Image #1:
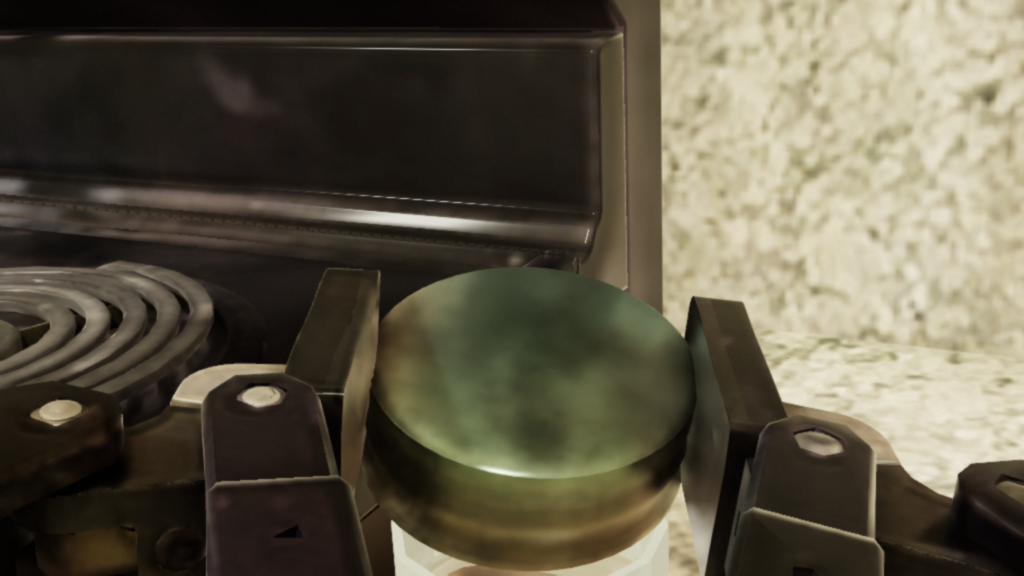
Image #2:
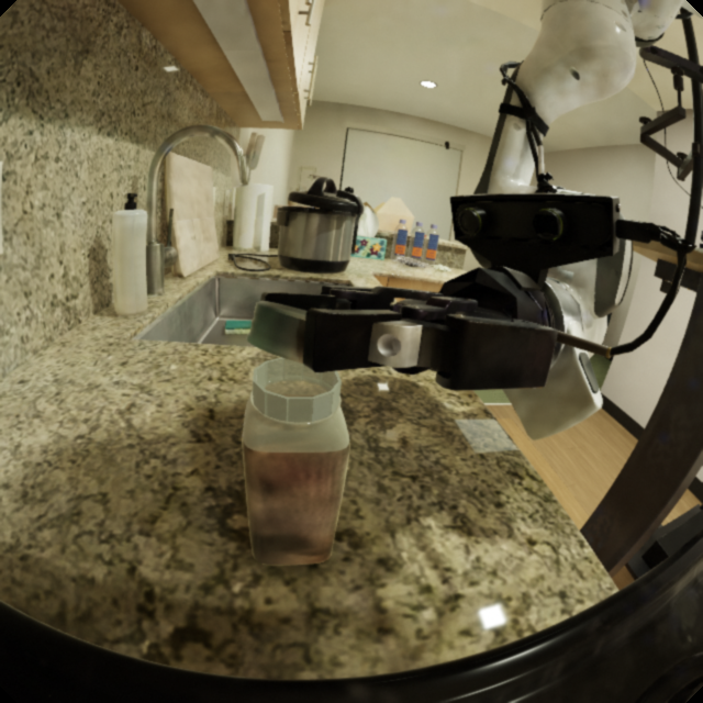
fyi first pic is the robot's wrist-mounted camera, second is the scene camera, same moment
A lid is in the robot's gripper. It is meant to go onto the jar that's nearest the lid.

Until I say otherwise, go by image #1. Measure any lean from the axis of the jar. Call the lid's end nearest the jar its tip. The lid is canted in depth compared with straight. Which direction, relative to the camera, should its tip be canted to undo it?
Toward the camera
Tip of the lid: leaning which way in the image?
Left
